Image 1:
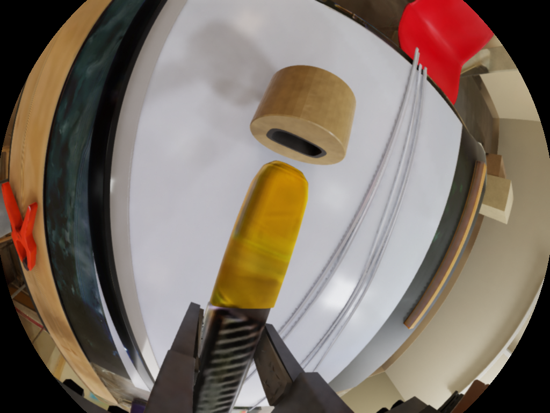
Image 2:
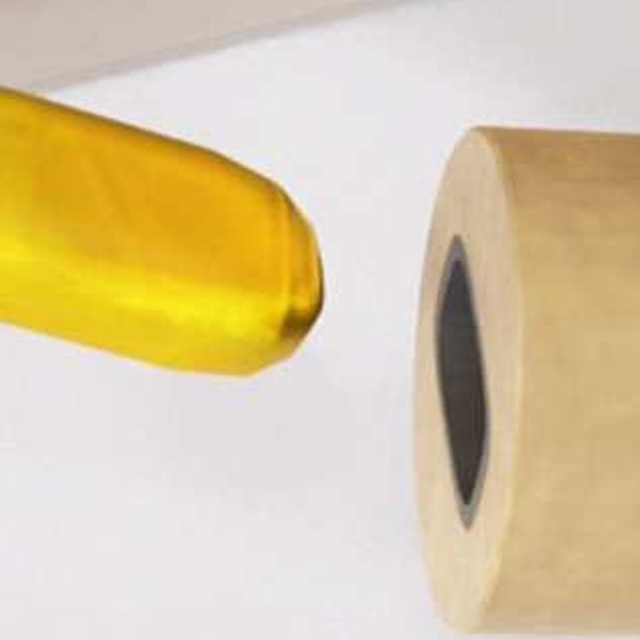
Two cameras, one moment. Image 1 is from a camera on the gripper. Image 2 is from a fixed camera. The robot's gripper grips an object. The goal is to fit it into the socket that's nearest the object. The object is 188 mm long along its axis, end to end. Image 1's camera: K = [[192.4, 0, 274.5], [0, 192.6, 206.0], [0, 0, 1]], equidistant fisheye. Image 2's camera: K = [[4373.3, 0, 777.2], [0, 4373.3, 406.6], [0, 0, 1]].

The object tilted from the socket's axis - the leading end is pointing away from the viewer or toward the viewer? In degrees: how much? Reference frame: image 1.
Away, 15°

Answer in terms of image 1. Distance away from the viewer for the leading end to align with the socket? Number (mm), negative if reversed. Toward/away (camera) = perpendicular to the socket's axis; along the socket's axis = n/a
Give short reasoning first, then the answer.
Image 1: leading end at [288, 166], socket at [296, 144]
Image 2: leading end at [317, 294], socket at [461, 380]
Let g be the gap along the axis, d the offset away from image 1's camera, and s the offset to the right in image 1
s ≈ -0.4 mm
In image 1 it looks 12.4 mm out along the axis: 0.92 g + 0.4 d = 12.4
In image 2 it looks -9.1 mm across the axis (down is positive): 0.86 d + 0.51 s = -9.1
Solving: g = 18.0 mm, d = -10.3 mm
Final answer: 10.3
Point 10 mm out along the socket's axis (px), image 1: [291, 159]
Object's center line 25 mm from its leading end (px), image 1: [273, 210]
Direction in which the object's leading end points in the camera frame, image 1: [0.29, -0.90, 0.33]
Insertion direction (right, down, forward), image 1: [0.32, -0.95, 0.07]
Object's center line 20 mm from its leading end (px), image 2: [151, 247]
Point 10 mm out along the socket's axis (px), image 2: [376, 377]
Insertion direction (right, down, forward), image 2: [0.96, 0.03, 0.27]
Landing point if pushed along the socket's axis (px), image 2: [473, 301]
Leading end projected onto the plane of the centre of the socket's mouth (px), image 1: [298, 136]

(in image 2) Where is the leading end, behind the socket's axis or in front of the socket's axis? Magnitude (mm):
In front, 4.8 mm

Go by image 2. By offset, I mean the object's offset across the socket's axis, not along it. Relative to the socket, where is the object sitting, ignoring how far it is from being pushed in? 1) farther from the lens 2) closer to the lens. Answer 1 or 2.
2
